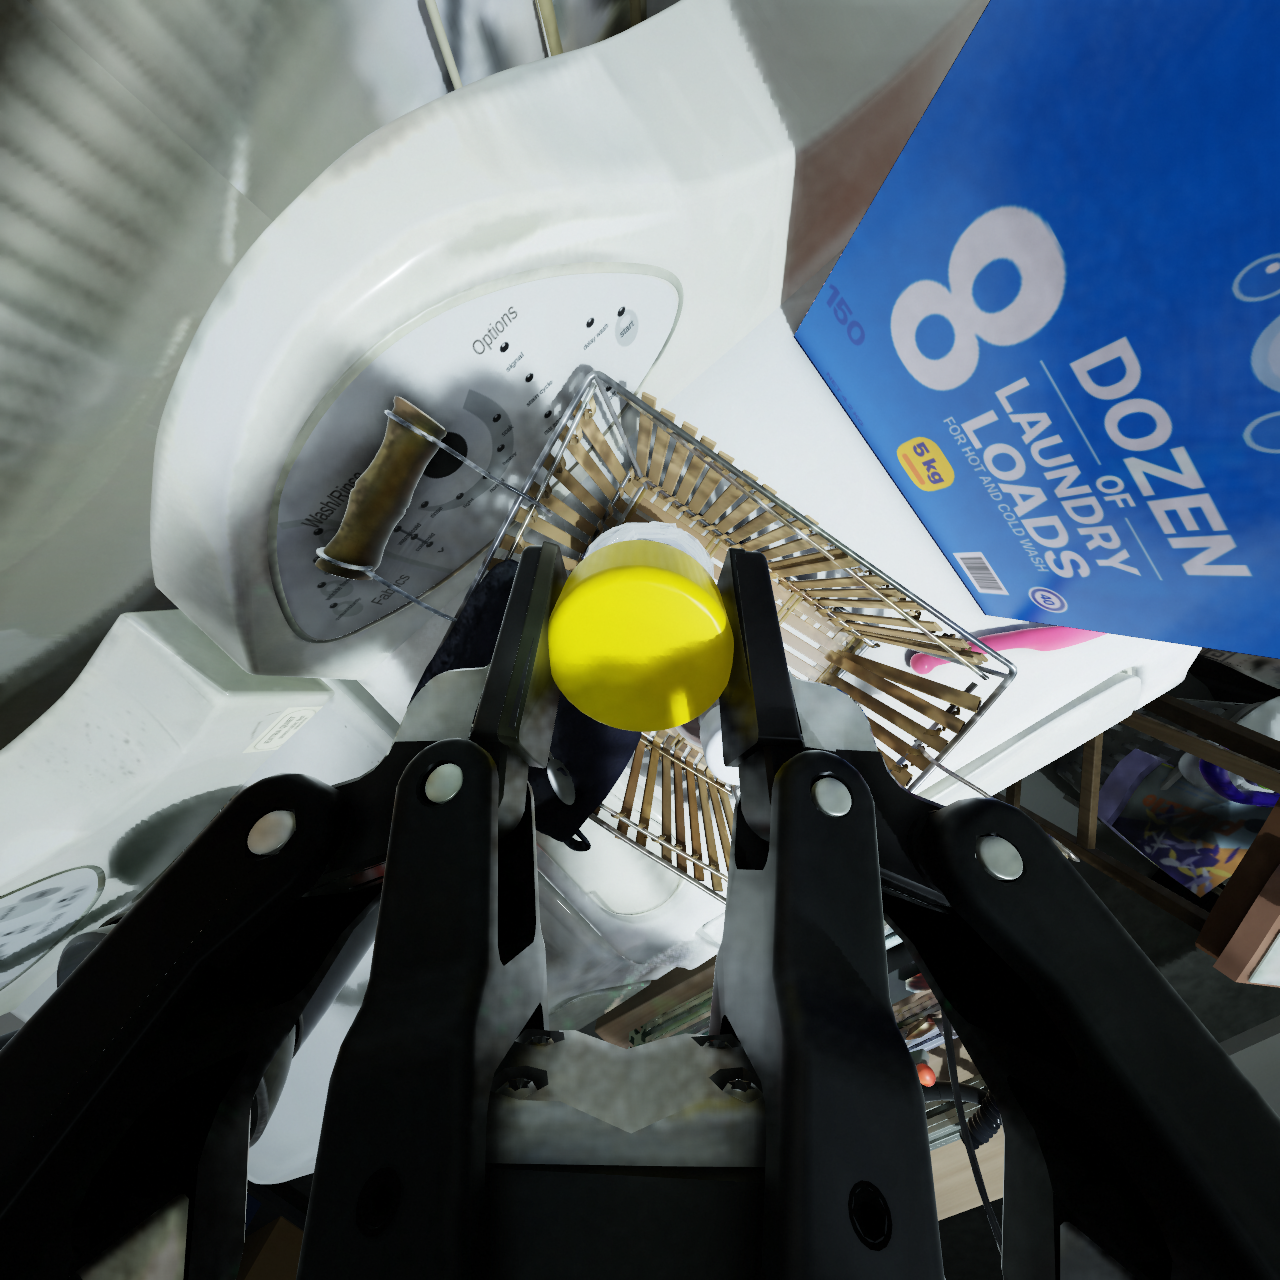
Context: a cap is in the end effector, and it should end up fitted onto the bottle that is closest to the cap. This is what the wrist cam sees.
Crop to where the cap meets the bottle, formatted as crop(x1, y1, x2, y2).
crop(460, 460, 760, 760)
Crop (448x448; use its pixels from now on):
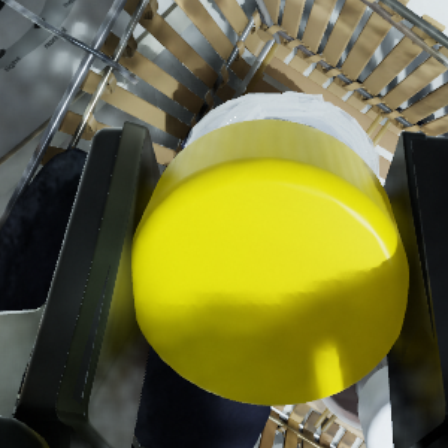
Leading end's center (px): (271, 241)
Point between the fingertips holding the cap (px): (273, 177)
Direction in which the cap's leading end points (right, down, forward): [0.03, -0.51, 0.86]
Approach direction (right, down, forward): [0.03, -0.21, 0.98]
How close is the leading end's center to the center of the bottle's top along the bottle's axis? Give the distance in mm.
Hard to tell from nearly end-on: about 9 to 20 mm. A side view would help.
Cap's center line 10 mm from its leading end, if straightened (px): (269, 254)
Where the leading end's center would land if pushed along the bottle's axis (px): (273, 226)
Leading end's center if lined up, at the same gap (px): (297, 197)
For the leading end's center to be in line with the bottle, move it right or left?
Right
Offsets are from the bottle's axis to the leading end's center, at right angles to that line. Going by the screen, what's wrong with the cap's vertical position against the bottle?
It's low
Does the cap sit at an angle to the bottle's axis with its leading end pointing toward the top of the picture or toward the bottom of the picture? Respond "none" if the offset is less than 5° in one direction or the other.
Up
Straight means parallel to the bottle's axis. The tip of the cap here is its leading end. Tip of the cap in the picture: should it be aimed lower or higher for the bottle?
lower
